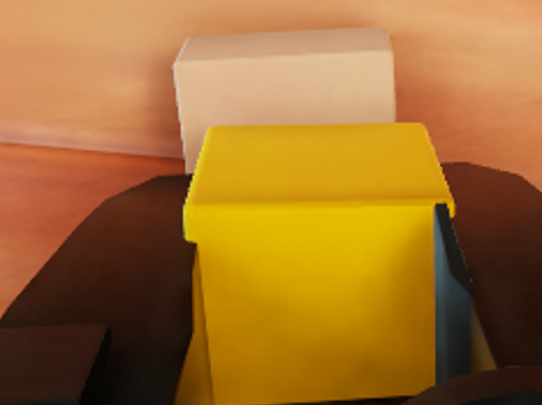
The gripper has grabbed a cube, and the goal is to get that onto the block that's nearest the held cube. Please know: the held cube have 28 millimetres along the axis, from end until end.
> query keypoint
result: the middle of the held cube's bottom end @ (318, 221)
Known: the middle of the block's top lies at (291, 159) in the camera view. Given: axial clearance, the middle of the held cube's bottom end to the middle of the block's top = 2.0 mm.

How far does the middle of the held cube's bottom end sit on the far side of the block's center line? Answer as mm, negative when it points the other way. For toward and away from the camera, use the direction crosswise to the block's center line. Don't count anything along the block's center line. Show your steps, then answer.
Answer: Leading end at (318, 221), block at (291, 159)
Gap along the axis ≈ 2.0 mm
Pushed straight on, it lands at (318, 215)
Its miss has a component of 54.6 px to the far side
Scale that way ≈ 6.82 px/mm
Offset = 54.6 / 6.82 = 8.0 mm
Answer: +8.0

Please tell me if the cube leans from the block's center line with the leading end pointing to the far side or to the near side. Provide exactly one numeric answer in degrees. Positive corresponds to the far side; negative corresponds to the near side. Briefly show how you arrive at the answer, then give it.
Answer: Leading end at (318, 221)
20 mm back along its center line: (321, 290)
If it were straight, that would be at (317, 293)
The difference has a component of 3.5 px to the near side
At about 7.61 px/mm, that's 3.5 / 7.61 = 0.5 mm
Its rear end leans asin(0.5 / 20) = 1° that way, so its leading end points to the far side
Answer: +1

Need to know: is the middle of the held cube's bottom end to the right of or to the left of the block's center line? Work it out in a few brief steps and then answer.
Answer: Leading end at (318, 221), block at (291, 159)
Gap along the axis ≈ 2.0 mm
Pushed straight on, it lands at (318, 215)
Its miss has a component of 29.8 px right
Scale that way ≈ 7.42 px/mm
Offset = 29.8 / 7.42 = 4.0 mm
Answer: right

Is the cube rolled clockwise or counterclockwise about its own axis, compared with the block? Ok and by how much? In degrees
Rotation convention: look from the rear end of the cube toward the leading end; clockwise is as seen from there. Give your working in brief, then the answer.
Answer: Across its leading end, its midline runs from (212, 224) to (422, 219)
Matched to the block, that would run from (213, 228) to (422, 214)
So it's rolled about 3° clockwise
Answer: clockwise, 3°

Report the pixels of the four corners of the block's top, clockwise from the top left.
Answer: (170, 61), (394, 49), (401, 249), (195, 261)

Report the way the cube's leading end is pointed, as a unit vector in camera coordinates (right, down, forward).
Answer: [-0.07, -0.36, 0.93]

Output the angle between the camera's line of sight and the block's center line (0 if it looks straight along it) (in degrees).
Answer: 21°

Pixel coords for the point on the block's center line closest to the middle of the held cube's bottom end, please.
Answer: (290, 165)
